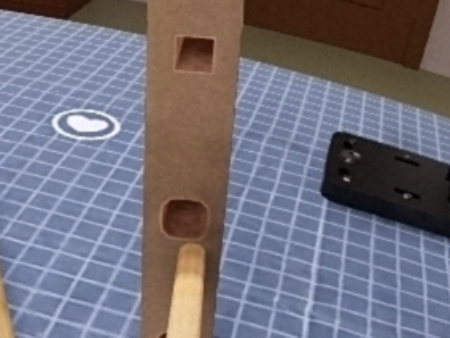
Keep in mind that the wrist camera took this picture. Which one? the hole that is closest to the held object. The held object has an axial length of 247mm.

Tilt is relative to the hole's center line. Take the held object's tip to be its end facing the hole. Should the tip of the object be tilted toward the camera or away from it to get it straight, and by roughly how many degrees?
Toward the camera, 12°
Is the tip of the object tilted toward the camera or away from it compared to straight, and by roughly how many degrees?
Away from the camera, 12°
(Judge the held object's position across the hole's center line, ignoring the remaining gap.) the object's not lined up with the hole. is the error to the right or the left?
to the right
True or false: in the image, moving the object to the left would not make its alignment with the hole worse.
True
